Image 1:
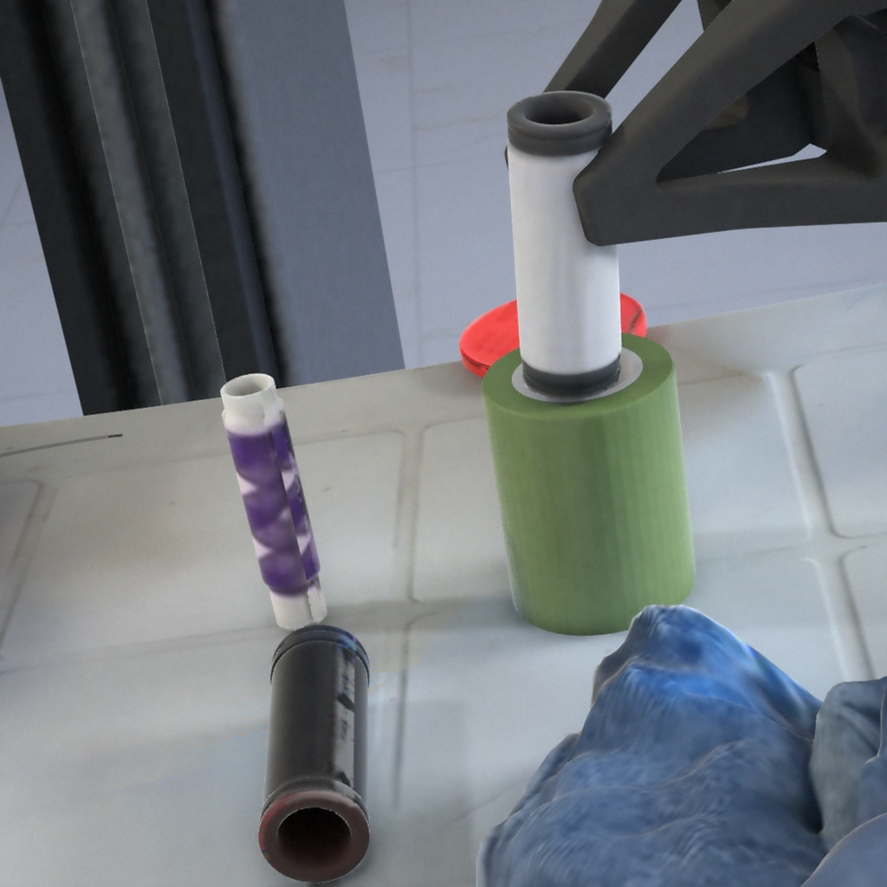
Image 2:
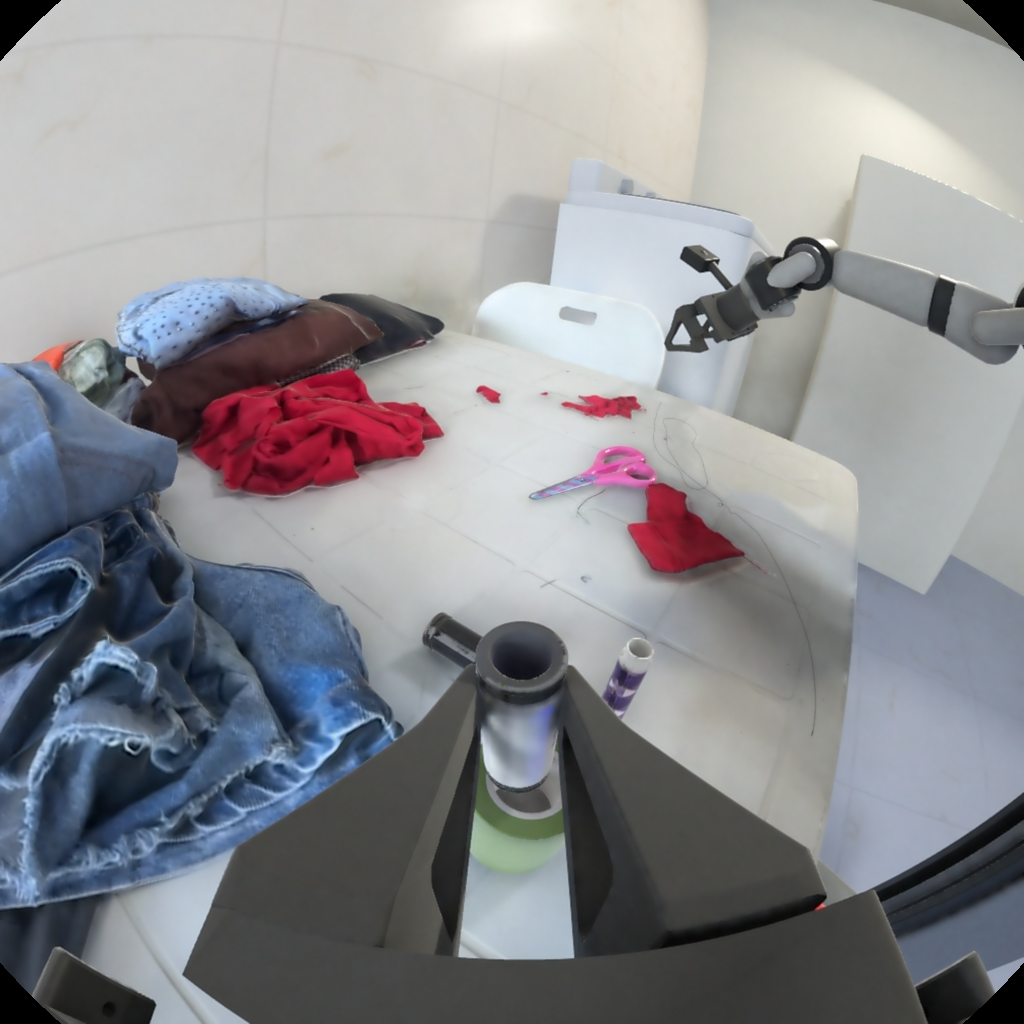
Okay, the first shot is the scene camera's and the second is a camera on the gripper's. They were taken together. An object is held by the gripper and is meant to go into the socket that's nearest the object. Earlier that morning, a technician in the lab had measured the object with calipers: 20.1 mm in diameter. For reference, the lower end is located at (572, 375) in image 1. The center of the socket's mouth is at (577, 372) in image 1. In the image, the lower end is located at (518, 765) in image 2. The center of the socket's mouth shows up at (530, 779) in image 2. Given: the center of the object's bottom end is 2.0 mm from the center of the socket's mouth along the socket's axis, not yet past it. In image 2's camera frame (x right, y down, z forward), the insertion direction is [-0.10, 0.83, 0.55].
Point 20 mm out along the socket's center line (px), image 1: (565, 282)
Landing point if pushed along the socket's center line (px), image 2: (517, 767)
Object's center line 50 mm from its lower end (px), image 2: (521, 672)
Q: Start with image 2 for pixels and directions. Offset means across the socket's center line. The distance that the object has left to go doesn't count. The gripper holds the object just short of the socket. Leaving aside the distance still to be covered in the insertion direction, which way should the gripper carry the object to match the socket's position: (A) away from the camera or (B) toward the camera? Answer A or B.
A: B
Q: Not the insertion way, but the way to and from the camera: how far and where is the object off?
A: 3 mm too far from the camera
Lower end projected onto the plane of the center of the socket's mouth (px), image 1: (573, 384)
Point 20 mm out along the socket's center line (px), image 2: (539, 751)
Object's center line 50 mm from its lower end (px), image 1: (560, 144)
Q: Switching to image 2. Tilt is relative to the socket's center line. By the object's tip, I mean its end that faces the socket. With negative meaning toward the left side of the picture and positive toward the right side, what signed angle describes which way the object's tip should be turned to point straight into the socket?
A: -4.9°
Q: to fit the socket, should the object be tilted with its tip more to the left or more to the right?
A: left
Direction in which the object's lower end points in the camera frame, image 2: [0.00, 0.82, 0.57]
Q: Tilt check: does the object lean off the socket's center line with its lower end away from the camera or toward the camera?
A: Away
